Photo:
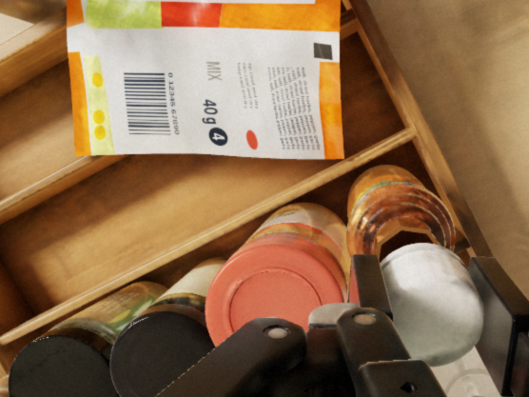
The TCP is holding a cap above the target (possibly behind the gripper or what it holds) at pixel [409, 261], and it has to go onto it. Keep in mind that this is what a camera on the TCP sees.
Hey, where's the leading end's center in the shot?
(419, 289)
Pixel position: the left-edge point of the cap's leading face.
(369, 290)
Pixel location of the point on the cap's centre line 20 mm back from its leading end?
(433, 322)
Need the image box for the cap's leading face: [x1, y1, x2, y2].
[369, 242, 470, 334]
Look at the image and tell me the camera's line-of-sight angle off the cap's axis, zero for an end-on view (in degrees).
26.9°
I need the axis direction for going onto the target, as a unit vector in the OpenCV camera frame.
[0.07, -0.14, 0.99]
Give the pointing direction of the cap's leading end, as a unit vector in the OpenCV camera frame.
[0.00, -0.31, 0.95]
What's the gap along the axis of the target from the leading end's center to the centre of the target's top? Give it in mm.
Unclear from nearly end-on: probably 16 to 37 mm. A side view would help.
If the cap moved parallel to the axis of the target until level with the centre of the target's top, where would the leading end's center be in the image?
(412, 271)
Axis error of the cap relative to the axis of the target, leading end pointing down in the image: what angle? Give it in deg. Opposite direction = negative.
-9.4
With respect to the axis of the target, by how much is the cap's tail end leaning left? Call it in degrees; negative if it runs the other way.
-4.2
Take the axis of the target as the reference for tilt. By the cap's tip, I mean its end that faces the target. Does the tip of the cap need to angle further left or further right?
Further right
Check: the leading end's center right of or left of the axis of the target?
right
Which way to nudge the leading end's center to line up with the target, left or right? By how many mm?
left, 1.3 mm
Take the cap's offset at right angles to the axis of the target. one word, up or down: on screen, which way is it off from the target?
down
